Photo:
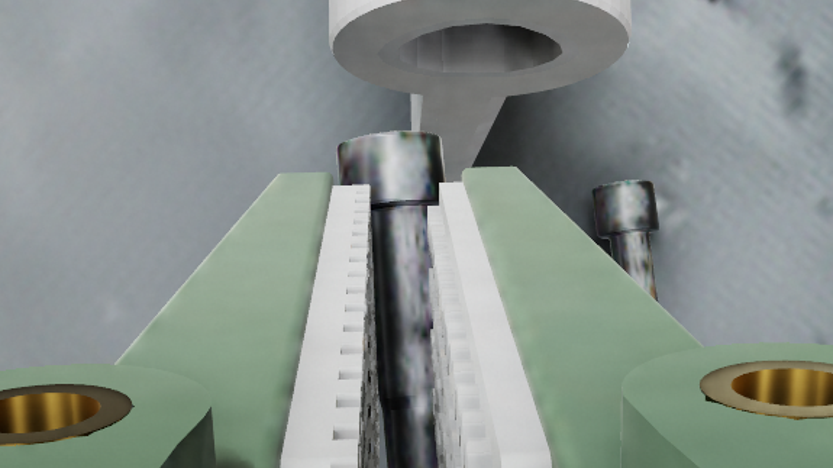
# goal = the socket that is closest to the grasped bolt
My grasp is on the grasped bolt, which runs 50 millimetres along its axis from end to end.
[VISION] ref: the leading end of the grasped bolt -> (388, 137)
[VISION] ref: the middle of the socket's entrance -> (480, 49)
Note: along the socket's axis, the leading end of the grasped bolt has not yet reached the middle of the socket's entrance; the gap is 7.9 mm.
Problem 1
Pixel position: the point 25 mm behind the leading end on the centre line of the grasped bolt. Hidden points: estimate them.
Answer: (415, 424)
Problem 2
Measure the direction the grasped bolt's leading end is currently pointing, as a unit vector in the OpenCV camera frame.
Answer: [-0.10, -0.99, 0.06]
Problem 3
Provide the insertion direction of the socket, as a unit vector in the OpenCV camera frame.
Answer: [-0.02, -0.99, 0.14]
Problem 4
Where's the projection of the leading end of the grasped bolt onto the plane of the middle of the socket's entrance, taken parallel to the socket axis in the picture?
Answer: (387, 50)
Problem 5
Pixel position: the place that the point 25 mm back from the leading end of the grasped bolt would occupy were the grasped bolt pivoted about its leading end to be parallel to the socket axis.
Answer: (392, 424)
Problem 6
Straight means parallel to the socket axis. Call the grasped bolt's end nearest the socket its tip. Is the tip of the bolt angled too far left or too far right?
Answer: Too far left
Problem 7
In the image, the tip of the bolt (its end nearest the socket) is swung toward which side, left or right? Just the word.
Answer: left
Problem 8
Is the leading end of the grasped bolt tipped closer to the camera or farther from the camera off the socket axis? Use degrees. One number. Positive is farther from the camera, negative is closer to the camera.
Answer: -5
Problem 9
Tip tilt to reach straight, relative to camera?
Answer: 5° away from the camera.
